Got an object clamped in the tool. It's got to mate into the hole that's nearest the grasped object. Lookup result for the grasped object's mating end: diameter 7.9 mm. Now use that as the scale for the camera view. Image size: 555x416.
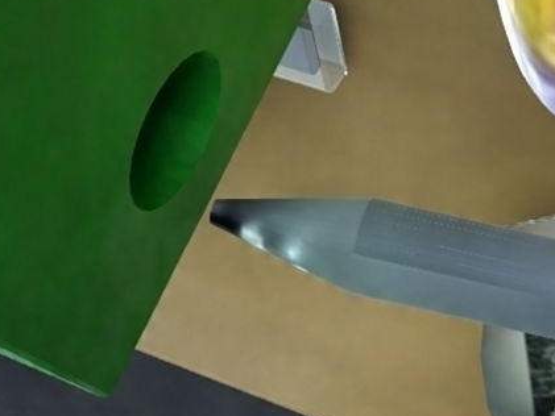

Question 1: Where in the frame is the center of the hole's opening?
(177, 131)
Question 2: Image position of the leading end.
(213, 211)
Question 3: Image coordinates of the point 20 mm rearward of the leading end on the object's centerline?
(462, 266)
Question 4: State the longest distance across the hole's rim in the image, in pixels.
173 px
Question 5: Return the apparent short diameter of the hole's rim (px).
67 px
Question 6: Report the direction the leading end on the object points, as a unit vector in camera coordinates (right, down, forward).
[-0.98, -0.21, 0.00]
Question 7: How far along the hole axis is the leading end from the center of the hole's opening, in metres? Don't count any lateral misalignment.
0.005 m
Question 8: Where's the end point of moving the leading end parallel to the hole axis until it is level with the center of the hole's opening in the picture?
(152, 186)
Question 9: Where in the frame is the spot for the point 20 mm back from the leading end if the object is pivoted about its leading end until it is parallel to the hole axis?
(445, 306)
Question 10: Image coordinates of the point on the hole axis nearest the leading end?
(238, 156)
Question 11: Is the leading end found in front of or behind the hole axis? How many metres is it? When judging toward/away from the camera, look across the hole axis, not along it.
0.000 m
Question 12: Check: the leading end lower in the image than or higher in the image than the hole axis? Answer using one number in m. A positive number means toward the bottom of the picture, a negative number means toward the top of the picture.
+0.005
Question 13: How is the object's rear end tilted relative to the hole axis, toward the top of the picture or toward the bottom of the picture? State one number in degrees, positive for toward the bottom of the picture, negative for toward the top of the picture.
-10
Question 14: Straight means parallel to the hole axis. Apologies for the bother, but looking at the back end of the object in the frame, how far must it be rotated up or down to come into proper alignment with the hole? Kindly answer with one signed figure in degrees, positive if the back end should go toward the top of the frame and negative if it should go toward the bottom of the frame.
-10°
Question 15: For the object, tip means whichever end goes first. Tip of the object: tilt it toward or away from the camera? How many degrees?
Away, 6°
